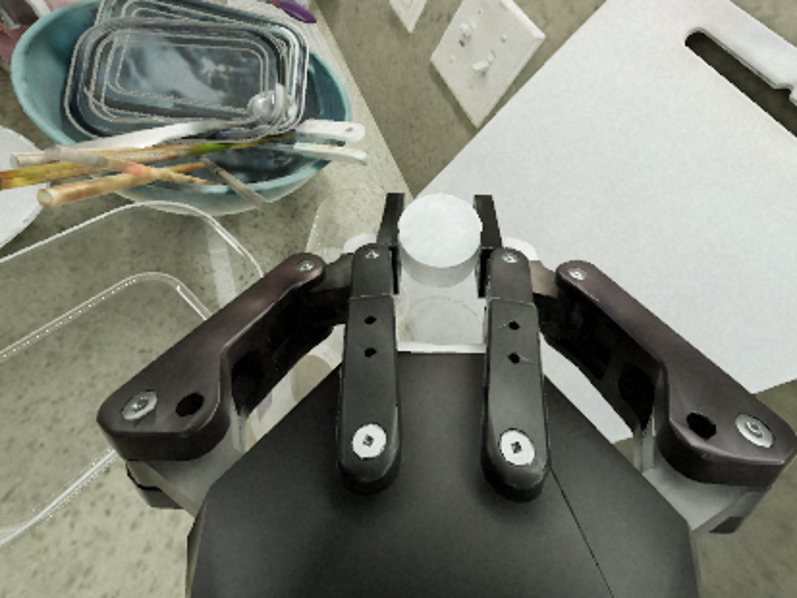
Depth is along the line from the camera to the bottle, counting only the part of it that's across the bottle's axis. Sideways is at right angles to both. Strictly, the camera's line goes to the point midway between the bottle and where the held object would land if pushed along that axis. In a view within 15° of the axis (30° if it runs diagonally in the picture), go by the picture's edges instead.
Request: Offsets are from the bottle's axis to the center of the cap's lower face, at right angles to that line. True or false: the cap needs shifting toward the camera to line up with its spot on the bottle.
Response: True
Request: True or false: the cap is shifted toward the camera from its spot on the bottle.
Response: False
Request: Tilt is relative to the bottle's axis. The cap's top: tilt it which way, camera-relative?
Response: Away from the camera.
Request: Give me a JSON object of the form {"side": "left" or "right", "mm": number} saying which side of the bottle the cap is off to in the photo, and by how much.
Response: {"side": "right", "mm": 3.4}
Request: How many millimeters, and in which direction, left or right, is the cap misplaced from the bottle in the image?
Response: 3.4 mm, right
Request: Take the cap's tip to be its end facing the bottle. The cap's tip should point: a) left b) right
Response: a
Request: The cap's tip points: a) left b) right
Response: b
